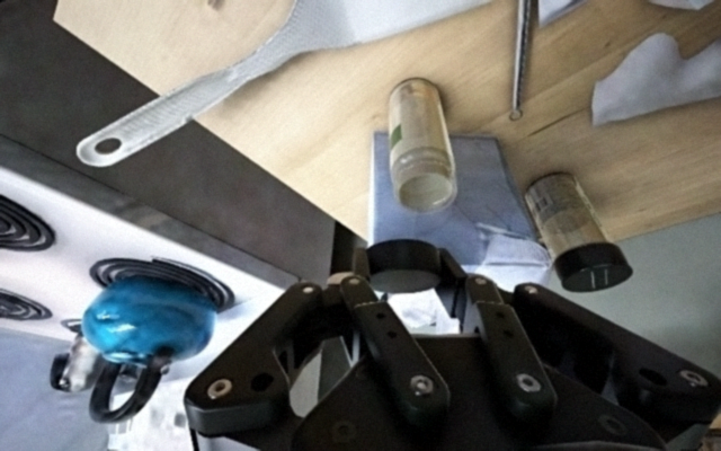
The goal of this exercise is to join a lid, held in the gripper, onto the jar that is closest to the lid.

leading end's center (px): (400,255)
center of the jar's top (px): (425,195)
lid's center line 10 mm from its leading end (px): (401,272)
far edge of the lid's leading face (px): (403,268)
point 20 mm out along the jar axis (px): (428,221)
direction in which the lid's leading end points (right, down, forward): [0.01, -0.87, 0.49]
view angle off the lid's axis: 67°
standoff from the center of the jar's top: 35.3 mm
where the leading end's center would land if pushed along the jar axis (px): (397,207)
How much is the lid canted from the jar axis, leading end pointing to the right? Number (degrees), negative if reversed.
0
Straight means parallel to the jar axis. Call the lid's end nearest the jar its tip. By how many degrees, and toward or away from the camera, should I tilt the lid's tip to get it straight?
8 degrees, away from the camera.
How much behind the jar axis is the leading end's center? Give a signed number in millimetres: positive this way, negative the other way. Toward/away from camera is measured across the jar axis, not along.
8.1
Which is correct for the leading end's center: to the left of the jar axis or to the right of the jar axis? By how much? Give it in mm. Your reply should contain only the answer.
17.0 mm left
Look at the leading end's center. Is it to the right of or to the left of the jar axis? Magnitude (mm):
17.0 mm left
